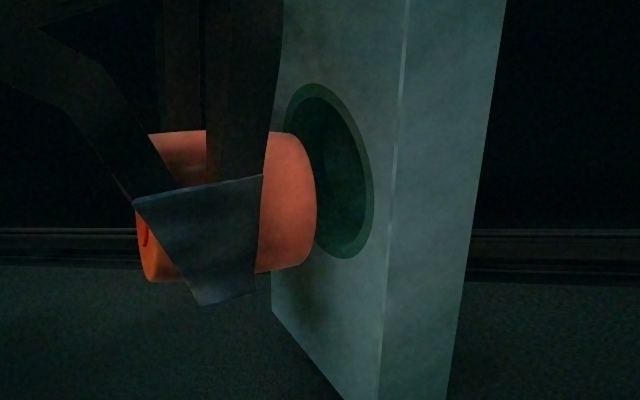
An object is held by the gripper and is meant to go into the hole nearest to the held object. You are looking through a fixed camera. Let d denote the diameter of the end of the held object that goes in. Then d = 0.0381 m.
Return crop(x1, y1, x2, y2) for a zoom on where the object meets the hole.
crop(150, 0, 490, 340)
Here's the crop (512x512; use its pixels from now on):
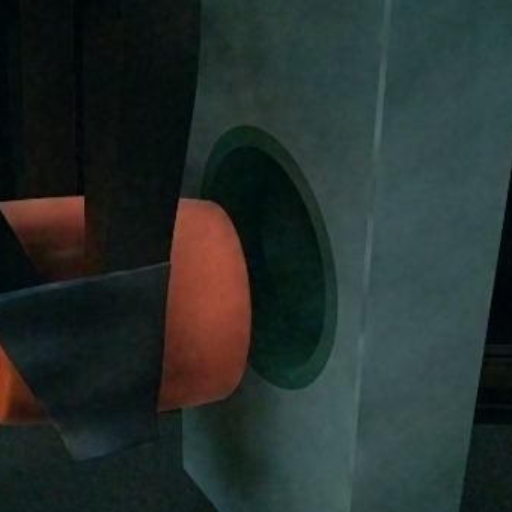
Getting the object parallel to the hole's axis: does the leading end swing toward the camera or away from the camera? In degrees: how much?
4° away
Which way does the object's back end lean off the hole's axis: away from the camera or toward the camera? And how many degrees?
4° away
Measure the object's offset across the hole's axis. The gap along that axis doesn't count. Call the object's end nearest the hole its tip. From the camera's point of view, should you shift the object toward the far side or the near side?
The near side
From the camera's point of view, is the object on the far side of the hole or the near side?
The far side
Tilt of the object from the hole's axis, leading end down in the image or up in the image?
Down
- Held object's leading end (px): [213, 300]
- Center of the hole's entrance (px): [260, 260]
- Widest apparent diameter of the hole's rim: 230 px
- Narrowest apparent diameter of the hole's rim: 108 px
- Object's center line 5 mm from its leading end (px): [187, 301]
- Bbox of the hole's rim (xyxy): [207, 145, 325, 371]
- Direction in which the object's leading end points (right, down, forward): [0.92, -0.06, 0.39]
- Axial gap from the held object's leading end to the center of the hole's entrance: 8.2 mm
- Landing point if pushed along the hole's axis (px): [252, 290]
